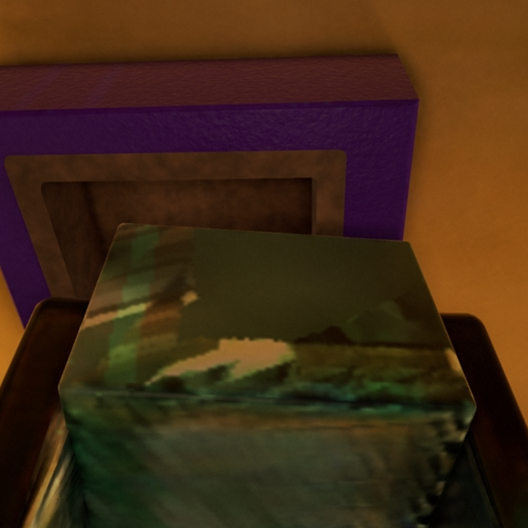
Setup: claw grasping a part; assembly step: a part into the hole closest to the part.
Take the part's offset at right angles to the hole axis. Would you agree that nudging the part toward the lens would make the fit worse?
Yes
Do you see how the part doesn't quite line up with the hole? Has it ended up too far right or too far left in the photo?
It's ended up too far right.
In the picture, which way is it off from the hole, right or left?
right
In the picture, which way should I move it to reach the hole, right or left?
left
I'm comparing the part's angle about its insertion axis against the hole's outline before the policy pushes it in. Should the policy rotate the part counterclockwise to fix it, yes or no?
Yes.
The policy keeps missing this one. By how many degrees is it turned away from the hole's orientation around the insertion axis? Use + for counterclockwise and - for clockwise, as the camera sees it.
-6°
